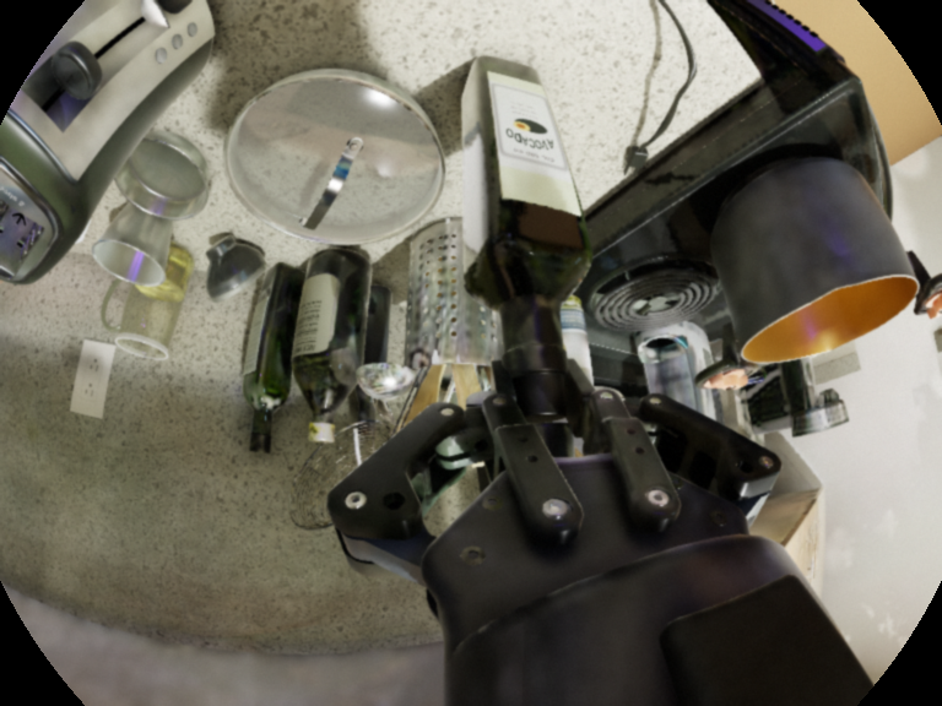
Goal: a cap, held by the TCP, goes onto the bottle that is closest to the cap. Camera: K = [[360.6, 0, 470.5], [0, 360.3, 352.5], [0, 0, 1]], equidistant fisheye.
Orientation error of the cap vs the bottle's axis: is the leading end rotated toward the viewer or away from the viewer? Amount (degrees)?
0°
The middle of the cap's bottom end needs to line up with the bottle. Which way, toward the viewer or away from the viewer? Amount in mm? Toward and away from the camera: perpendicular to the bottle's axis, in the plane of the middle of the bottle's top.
Can't tell exactly from this view: probably between 15.0 mm toward and 0.0 mm. A closer look or another angle would help.
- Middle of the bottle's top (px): [538, 419]
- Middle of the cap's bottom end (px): [539, 427]
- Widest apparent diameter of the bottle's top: 56 px
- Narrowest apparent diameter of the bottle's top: 8 px
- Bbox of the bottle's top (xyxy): [511, 414, 566, 423]
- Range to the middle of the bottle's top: 15.9 cm
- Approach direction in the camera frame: [-0.02, -0.94, 0.34]
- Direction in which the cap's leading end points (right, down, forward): [-0.02, -0.94, 0.33]
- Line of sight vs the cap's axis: 83°
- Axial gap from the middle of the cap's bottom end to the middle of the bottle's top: 3.3 mm
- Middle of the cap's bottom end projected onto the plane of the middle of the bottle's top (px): [538, 419]
